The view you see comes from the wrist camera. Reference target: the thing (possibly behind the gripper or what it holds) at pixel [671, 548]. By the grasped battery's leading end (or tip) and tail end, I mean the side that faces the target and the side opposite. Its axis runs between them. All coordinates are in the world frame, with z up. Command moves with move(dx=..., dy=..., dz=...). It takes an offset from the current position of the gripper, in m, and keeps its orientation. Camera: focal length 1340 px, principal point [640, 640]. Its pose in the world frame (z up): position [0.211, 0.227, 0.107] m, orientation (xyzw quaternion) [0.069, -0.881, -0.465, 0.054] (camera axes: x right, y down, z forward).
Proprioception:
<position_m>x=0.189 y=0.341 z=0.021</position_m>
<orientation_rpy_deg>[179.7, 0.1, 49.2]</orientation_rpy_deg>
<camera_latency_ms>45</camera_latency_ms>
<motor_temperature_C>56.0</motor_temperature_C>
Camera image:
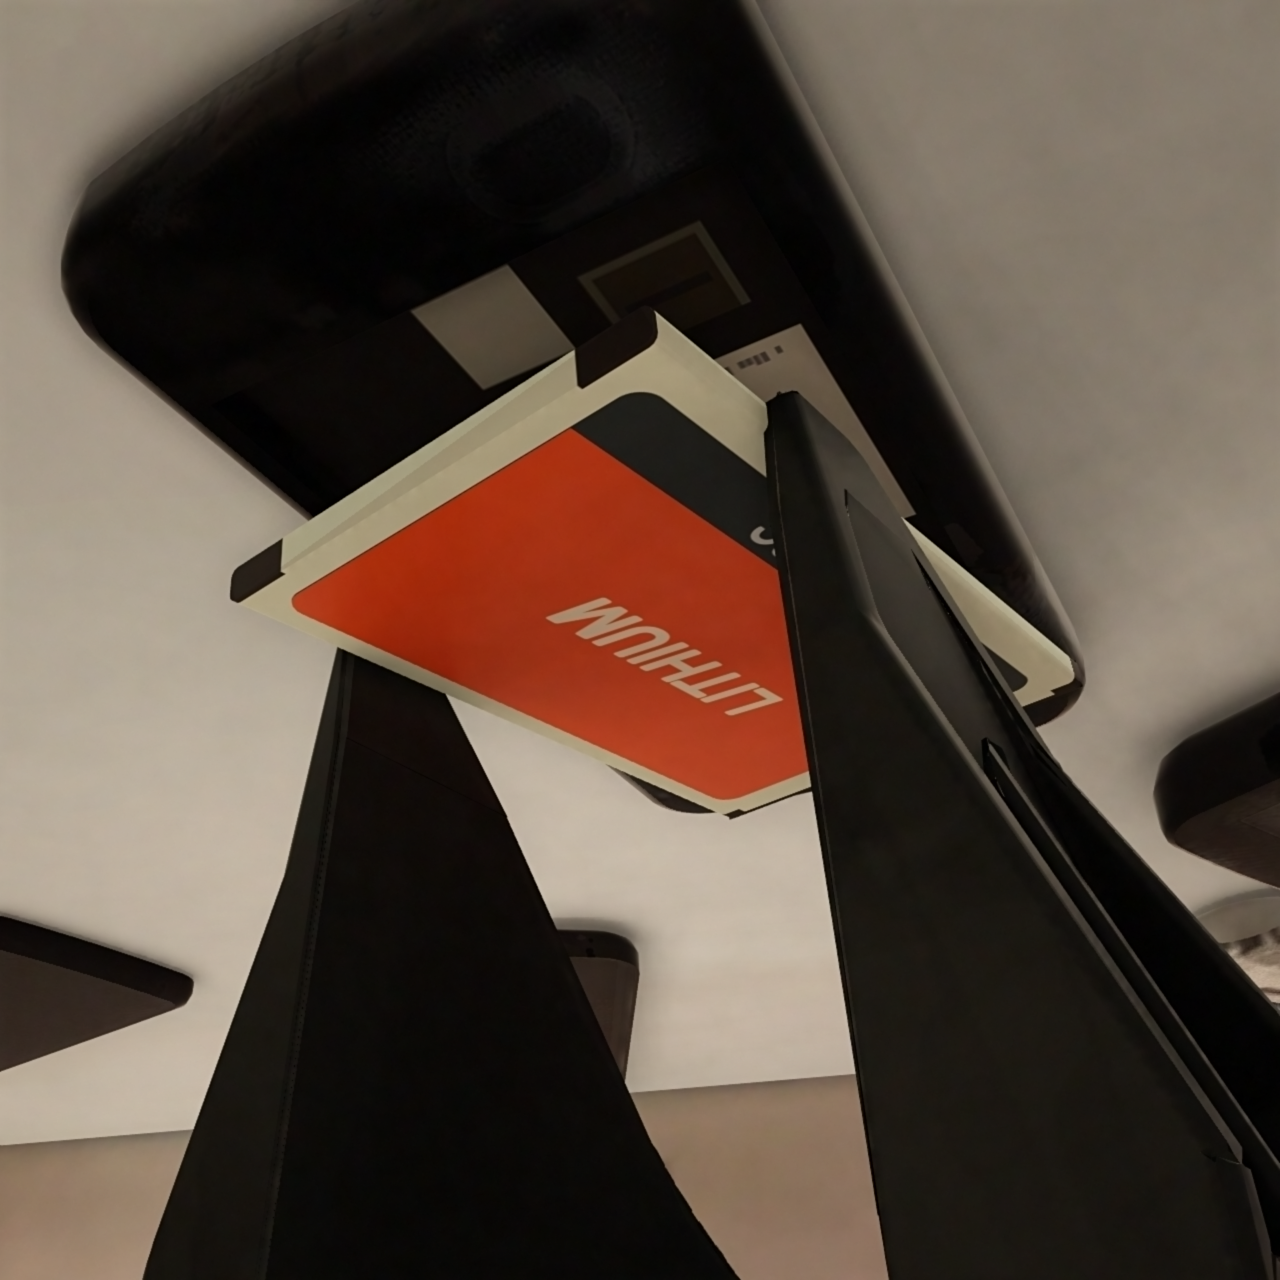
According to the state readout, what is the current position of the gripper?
x=0.189 y=0.341 z=0.021
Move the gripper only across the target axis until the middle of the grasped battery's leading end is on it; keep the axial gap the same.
move(dx=0.004, dy=-0.004, dz=0.000)
